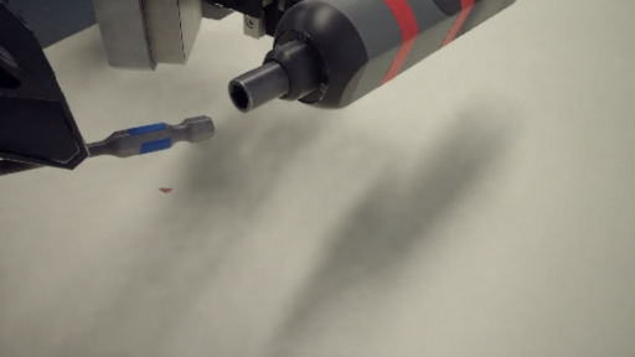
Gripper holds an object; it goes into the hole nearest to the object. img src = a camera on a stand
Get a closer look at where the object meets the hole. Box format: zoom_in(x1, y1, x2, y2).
zoom_in(120, 40, 300, 220)
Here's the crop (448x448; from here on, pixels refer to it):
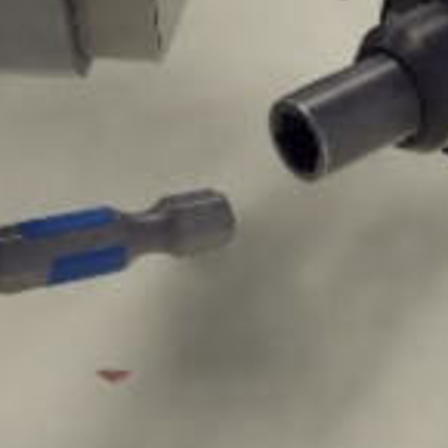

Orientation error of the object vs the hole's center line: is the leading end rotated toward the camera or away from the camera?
Toward

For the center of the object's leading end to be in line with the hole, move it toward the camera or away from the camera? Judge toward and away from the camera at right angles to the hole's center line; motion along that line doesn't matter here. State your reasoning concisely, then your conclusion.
Leading end at (227, 216), hole at (296, 142)
Gap along the axis ≈ 7.6 mm
Pushed straight in, it lands at (278, 190)
Its miss has a component of 38.9 px away from the camera
Scale that way ≈ 4.49 px/mm
Offset = 38.9 / 4.49 = 8.7 mm
Answer: Toward

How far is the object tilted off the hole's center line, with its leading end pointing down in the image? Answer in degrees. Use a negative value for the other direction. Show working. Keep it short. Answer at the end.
Leading end at (227, 216)
20 mm back along its center line: (48, 252)
If it were straight, that would be at (74, 294)
The difference has a component of 50.1 px up in the image
At about 9.73 px/mm, that's 50.1 / 9.73 = 5.1 mm
Its tail end leans asin(5.1 / 20) = 15° that way, so its leading end points down in the image
Answer: 15
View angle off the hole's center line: 58 degrees
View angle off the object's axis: 71 degrees
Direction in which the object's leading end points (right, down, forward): [0.83, -0.25, 0.50]
